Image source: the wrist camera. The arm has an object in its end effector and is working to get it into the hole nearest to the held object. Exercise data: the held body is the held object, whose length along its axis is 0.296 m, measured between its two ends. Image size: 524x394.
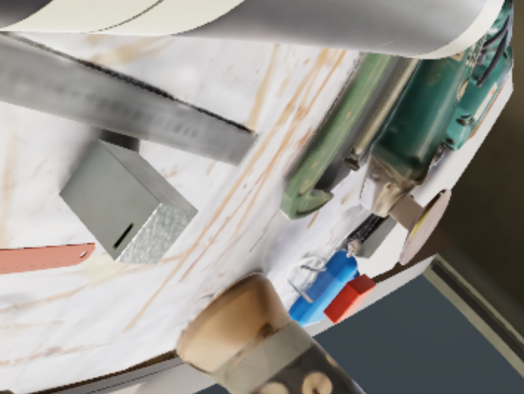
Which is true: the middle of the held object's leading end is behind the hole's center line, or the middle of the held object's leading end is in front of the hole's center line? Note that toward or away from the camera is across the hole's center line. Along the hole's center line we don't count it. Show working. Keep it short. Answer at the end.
Leading end at (91, 253), hole at (123, 236)
Gap along the axis ≈ 25.0 mm
Pushed straight in, it lands at (123, 255)
Its miss has a component of 2.3 px toward the viewer
Scale that way ≈ 1.75 px/mm
Offset = 2.3 / 1.75 = 1.3 mm
So: in front
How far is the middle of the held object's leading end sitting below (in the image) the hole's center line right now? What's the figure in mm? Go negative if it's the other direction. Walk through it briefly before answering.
Leading end at (91, 253), hole at (123, 236)
Gap along the axis ≈ 25.0 mm
Pushed straight in, it lands at (123, 255)
Its miss has a component of 19.4 px toward the bottom of the picture
Scale that way ≈ 2.14 px/mm
Offset = 19.4 / 2.14 = 9.1 mm
So: 9.1
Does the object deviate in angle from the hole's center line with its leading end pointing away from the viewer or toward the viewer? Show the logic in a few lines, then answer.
If it were straight, the object would be seen about 38° from end-on
It's seen about 30° from end-on
Its tail end leans 38 - 30 = 8° toward the viewer, so its leading end points away from the viewer
So: away
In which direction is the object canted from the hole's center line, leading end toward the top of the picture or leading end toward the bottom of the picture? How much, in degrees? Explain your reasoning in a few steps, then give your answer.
Leading end at (91, 253)
50 mm back along its center line: (23, 259)
If it were straight, that would be at (8, 245)
The difference has a component of 12.1 px toward the bottom of the picture
At about 2.72 px/mm, that's 12.1 / 2.72 = 4.4 mm
Its tail end leans asin(4.4 / 50) = 5° that way, so its leading end points toward the top of the picture
So: up, 5 deg
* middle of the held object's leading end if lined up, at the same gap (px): (91, 232)
